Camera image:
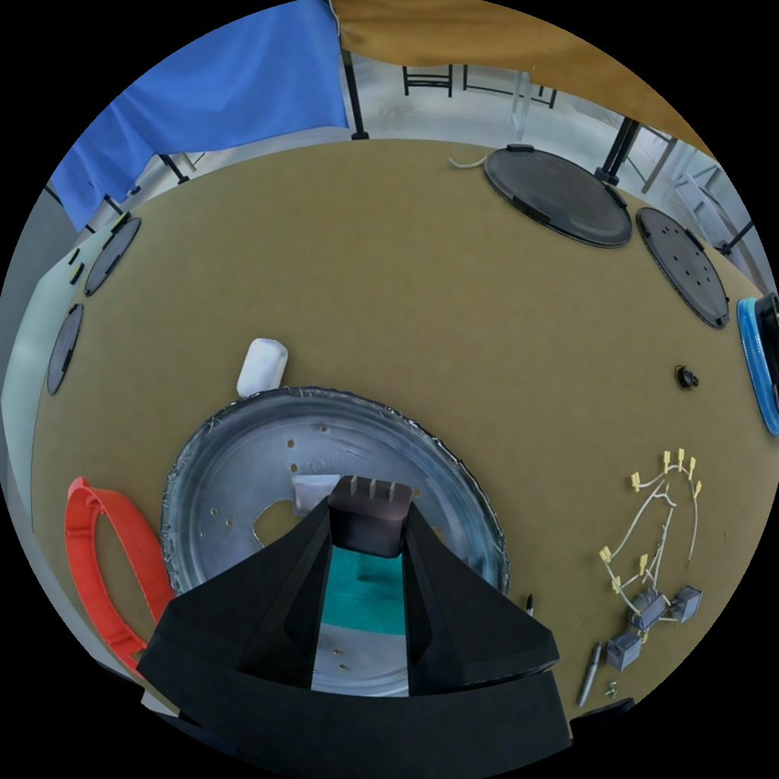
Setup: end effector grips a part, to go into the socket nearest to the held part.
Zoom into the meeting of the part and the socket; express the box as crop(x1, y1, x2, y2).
crop(260, 400, 520, 660)
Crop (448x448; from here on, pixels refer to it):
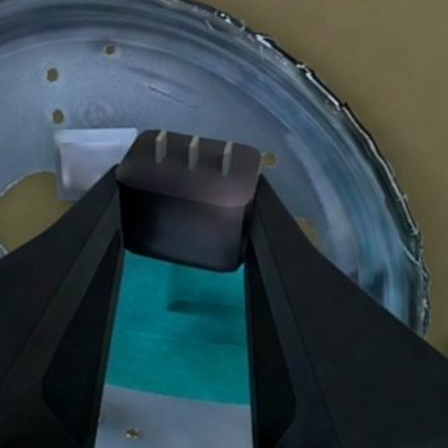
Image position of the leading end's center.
[188, 231]
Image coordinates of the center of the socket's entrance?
[215, 289]
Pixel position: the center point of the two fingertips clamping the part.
[188, 188]
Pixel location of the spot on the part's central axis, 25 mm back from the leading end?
[191, 150]
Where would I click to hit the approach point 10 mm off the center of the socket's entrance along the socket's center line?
[216, 263]
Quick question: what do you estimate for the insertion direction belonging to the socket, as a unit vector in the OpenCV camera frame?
[-0.05, 1.00, 0.07]
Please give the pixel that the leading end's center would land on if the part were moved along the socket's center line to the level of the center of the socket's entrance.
[186, 313]
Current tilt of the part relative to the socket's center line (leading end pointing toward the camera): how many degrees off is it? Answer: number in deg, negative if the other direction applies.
-13
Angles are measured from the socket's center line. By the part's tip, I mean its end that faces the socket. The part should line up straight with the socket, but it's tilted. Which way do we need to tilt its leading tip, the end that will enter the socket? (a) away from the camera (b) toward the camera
b
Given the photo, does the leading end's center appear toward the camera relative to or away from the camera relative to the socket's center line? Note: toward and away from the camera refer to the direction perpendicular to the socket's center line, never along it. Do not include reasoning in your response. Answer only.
toward
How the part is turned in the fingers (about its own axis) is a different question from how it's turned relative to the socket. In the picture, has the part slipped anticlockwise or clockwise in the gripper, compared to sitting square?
clockwise
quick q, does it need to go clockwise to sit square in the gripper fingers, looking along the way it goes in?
no
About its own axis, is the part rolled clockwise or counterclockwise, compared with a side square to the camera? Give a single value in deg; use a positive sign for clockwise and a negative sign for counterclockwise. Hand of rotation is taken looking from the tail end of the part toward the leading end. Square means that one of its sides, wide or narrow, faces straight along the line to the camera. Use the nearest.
+13
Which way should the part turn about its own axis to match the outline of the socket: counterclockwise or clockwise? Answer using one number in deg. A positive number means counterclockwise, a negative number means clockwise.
+4
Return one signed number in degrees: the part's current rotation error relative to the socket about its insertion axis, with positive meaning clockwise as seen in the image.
4
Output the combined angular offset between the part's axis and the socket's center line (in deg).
13°
